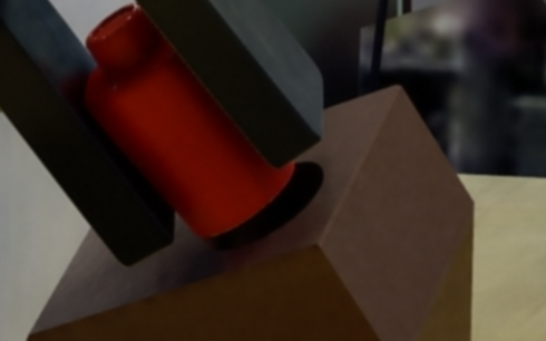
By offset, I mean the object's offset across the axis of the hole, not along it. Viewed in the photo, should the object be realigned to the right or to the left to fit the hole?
Right
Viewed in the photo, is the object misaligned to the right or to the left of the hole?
Left
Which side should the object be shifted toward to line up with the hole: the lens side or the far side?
the far side
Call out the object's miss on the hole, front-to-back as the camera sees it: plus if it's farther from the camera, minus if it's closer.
-3.4 mm
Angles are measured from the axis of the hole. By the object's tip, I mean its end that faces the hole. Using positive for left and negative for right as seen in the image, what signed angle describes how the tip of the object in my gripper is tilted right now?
-4°
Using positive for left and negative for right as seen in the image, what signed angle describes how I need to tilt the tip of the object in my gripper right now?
4°
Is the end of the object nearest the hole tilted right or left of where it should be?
right
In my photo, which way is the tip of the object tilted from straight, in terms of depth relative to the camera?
Toward the camera
